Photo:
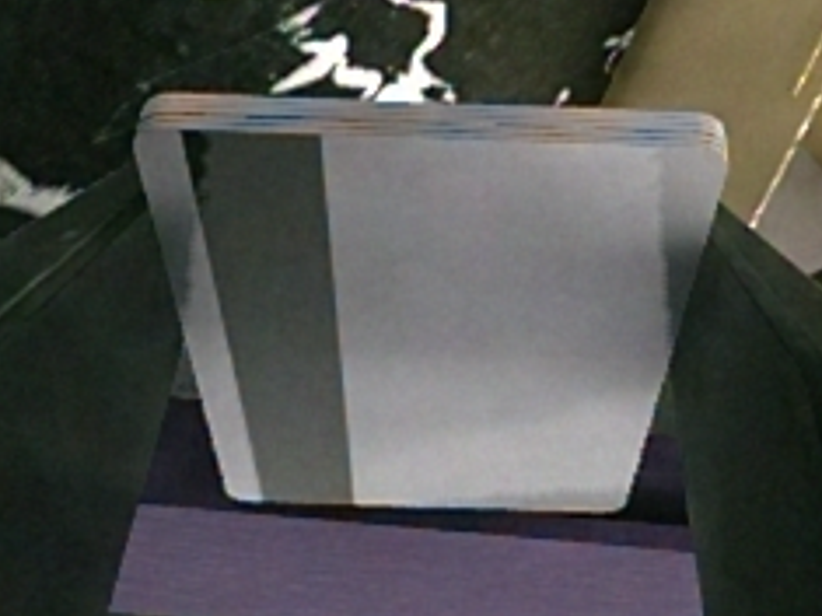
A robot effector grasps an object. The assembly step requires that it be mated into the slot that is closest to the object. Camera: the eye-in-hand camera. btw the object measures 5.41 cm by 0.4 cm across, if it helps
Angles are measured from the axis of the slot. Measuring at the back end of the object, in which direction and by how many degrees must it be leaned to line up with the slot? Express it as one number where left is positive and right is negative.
+4.4°
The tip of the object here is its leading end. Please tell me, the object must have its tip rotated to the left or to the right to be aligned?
To the right.
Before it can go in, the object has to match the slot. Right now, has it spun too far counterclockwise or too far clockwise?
counterclockwise
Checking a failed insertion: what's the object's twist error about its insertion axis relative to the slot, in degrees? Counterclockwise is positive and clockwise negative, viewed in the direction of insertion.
5.1°
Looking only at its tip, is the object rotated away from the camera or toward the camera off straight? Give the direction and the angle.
Away from the camera, 3.8°
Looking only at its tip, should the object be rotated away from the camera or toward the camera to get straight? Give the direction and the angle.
Toward the camera, 3.8°
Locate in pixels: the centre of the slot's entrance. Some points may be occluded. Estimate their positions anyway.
(519, 485)
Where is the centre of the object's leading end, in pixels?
(427, 491)
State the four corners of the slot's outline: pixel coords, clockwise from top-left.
(325, 443), (723, 476), (726, 530), (315, 494)
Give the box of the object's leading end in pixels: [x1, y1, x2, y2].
[234, 471, 618, 512]
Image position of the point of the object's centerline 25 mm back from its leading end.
(429, 413)
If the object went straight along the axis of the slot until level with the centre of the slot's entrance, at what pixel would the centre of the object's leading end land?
(429, 502)
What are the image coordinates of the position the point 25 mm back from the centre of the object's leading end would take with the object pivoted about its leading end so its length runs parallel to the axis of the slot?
(412, 402)
